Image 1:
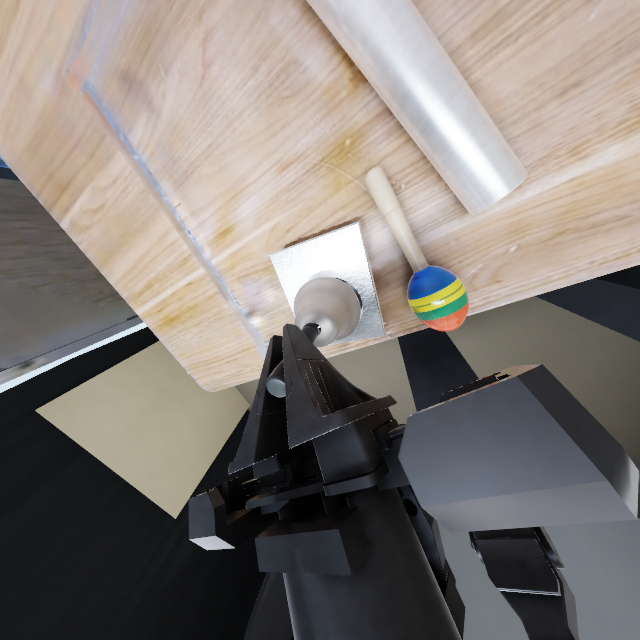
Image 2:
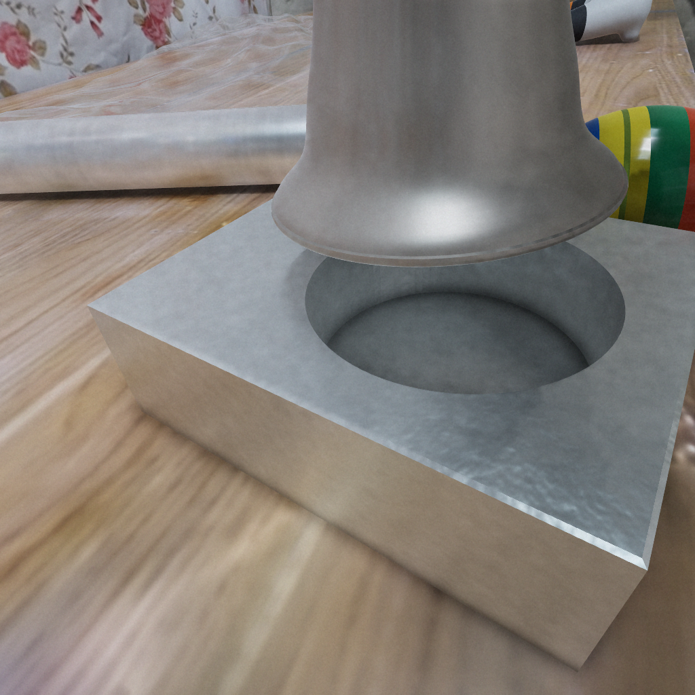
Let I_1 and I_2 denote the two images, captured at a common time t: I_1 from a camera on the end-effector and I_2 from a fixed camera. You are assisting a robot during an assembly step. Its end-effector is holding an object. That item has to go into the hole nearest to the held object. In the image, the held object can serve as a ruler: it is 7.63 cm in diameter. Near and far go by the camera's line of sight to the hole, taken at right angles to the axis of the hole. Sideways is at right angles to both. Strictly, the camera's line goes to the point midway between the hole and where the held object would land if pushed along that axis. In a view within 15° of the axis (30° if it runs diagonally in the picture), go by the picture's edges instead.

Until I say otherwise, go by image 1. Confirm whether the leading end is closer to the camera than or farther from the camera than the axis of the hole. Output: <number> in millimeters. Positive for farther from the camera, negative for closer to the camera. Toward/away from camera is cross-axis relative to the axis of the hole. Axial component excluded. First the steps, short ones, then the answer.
Image 1: leading end at (326, 310), hole at (331, 308)
Image 2: leading end at (437, 187), hole at (455, 285)
Let g be the gap along the axis, d the offset away from image 1's camera, and s the offset to the right in image 1
s ≈ -3.8 mm
In image 1 it looks 5.0 mm out along the axis: 0.41 g + 0.91 d + 0.02 s = 5.0
In image 2 it looks 22.0 mm out along the axis: 0.84 g - 0.48 d + 0.25 s = 22.0
Solving: g = 24.3 mm, d = -5.4 mm
=> -5.4
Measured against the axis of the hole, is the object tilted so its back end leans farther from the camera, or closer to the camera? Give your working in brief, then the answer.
If it were straight, the object would be seen about 26° from end-on
It's seen about 23° from end-on
Its back end leans 26 - 23 = 3° closer to the camera, so its leading end points farther from the camera
=> closer
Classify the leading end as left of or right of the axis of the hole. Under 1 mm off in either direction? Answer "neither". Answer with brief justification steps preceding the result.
Leading end at (326, 310), hole at (331, 308)
Gap along the axis ≈ 24.2 mm
Pushed straight in, it lands at (329, 303)
Its miss has a component of 3.1 px left
Scale that way ≈ 0.81 px/mm
Offset = 3.1 / 0.81 = 3.8 mm
=> left
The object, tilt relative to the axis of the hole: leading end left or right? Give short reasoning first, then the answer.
Leading end at (326, 310)
50 mm back along its center line: (314, 329)
If it were straight, that would be at (315, 332)
The difference has a component of 2.8 px left
At about 1.12 px/mm, that's 2.8 / 1.12 = 2.5 mm
Its back end leans asin(2.5 / 50) = 3° that way, so its leading end points right
=> right
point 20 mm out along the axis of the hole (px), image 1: (328, 314)
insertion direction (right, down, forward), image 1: [0.22, -0.43, 0.88]
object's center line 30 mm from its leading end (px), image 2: (434, 32)
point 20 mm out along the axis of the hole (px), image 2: (461, 210)
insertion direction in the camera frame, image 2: [0.08, 0.77, 0.64]
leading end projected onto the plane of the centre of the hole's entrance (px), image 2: (433, 277)
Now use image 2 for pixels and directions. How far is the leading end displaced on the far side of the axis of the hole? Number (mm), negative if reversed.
3.2
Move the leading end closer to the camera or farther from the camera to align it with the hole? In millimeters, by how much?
closer, 3.2 mm
